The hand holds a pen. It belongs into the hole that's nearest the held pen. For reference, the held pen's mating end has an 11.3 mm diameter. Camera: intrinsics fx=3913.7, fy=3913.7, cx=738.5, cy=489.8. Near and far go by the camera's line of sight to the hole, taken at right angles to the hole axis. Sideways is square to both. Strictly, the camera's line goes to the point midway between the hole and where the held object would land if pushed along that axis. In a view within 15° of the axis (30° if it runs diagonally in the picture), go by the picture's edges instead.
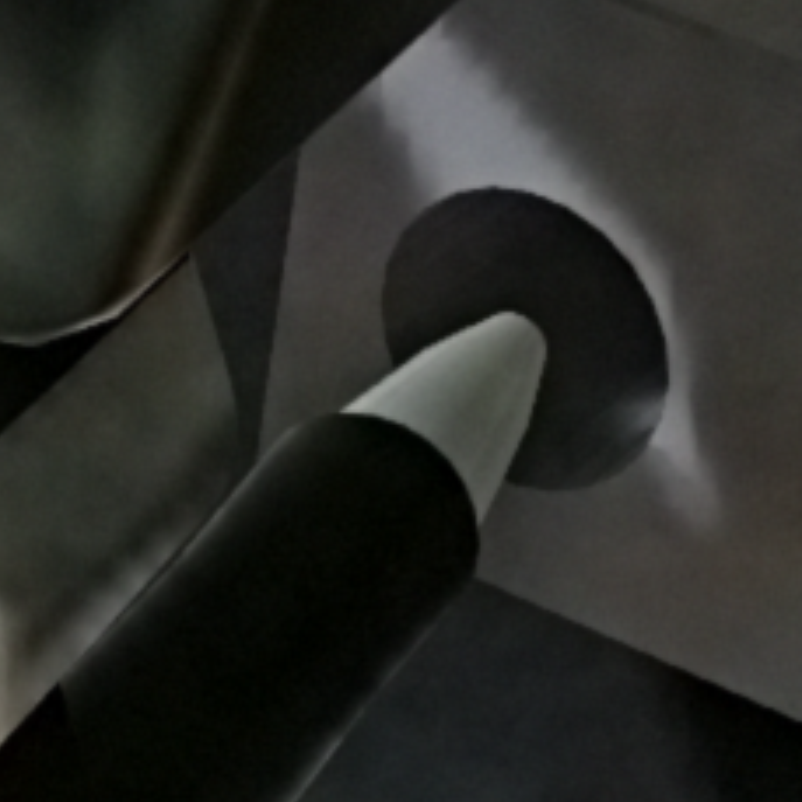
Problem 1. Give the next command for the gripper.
Swing the pen's tail end 7 degrees toward the top of the picture, pivoting on its leading end. Then push it straight in.
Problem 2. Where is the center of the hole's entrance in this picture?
[522, 341]
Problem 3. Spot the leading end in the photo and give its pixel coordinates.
[513, 344]
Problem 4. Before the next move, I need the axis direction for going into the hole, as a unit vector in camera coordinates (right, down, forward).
[0.44, -0.41, 0.80]
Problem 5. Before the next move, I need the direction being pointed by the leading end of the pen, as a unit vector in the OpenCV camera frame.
[0.33, -0.49, 0.81]
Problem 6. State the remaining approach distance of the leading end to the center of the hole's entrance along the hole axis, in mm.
1 mm
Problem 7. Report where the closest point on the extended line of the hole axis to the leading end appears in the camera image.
[513, 348]
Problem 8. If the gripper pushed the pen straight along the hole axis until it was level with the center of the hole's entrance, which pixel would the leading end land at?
[523, 336]
